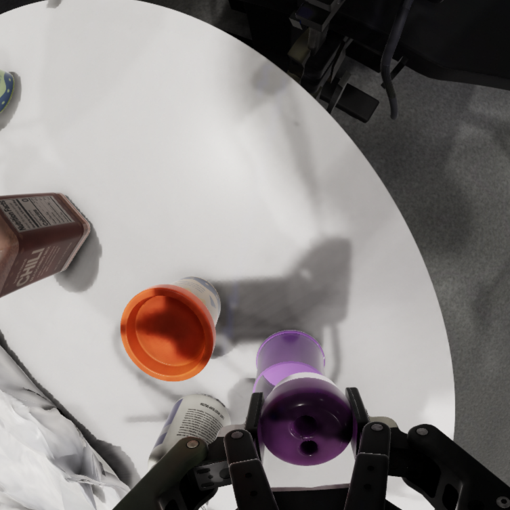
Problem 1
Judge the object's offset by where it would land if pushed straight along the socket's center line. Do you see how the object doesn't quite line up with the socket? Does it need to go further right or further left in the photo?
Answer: It needs to go further left.
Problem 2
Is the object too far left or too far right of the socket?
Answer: right
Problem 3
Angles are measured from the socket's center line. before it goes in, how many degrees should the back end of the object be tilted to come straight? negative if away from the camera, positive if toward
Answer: -3.7°
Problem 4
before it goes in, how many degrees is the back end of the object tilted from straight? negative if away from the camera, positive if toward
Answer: +3.7°
